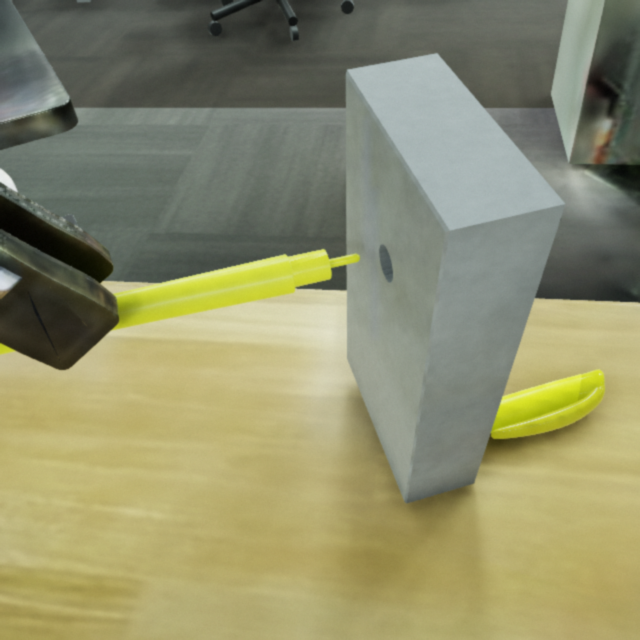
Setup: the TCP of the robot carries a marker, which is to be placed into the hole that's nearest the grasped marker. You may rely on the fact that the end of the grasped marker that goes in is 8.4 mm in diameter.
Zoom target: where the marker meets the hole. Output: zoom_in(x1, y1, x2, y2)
zoom_in(250, 170, 410, 330)
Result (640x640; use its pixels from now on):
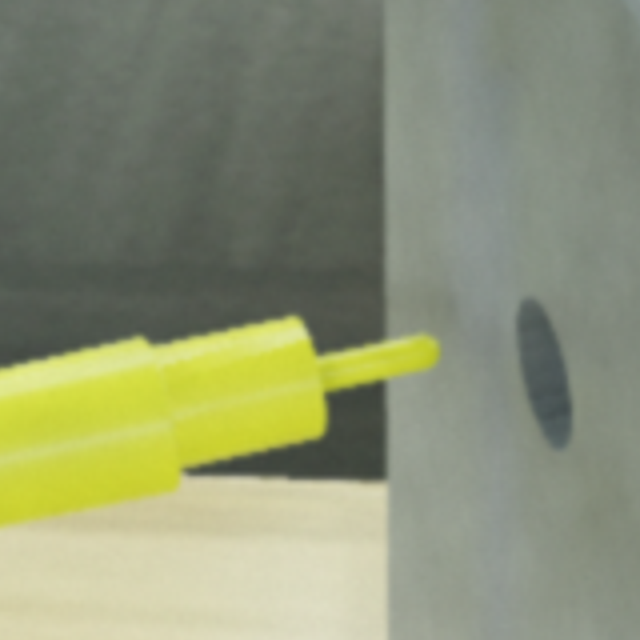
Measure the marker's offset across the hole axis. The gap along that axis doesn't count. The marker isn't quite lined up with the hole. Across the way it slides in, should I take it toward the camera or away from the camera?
toward
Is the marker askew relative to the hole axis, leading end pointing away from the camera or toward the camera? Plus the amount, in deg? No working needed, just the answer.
Away, 2°
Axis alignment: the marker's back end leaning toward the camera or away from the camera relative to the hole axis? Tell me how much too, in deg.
Toward, 2°
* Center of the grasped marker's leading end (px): [438, 348]
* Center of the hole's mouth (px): [544, 374]
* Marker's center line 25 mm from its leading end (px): [91, 424]
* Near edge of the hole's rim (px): [566, 369]
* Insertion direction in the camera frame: [0.96, -0.24, 0.16]
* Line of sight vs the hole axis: 74°
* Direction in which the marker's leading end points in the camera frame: [0.96, -0.22, 0.19]
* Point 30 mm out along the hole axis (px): [110, 475]
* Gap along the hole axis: 4.7 mm
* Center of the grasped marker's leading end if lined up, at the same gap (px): [478, 389]
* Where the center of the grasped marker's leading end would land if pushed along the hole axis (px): [502, 333]
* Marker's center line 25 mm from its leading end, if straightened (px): [91, 429]
